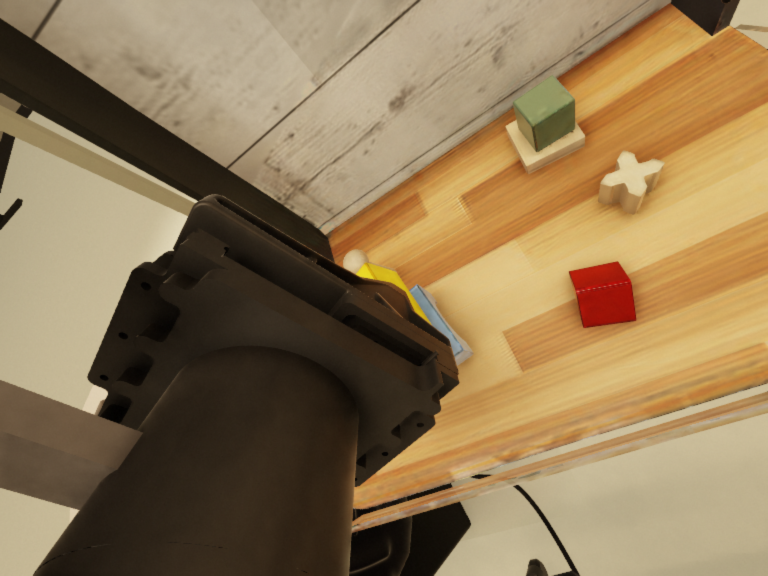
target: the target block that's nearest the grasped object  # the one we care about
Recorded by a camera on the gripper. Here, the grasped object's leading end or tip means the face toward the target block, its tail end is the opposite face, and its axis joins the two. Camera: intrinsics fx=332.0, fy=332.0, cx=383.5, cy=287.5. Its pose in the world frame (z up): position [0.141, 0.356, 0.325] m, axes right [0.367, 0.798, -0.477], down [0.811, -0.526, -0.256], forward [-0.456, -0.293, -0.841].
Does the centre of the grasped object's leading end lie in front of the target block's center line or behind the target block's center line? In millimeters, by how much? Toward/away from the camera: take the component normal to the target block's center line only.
In front, 0.5 mm

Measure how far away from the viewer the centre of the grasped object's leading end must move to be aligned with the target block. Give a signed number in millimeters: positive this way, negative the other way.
+0.5

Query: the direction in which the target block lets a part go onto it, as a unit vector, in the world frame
[0.00, 0.00, -1.00]

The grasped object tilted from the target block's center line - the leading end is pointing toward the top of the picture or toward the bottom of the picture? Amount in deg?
Up, 8°

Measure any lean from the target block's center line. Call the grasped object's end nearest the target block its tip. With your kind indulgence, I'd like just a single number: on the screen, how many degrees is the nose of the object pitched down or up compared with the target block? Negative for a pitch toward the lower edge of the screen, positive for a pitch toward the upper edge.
+8°
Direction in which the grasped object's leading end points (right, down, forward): [0.67, 0.18, 0.72]
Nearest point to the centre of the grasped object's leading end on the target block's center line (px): [403, 318]

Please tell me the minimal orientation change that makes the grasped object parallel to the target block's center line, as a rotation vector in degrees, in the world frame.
[-14, 4, 0]
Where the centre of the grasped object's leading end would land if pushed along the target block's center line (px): [423, 327]

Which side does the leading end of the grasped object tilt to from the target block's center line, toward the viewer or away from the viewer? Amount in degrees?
Toward, 12°

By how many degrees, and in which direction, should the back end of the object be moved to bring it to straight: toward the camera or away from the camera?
12°, toward the camera
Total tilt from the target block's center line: 14°
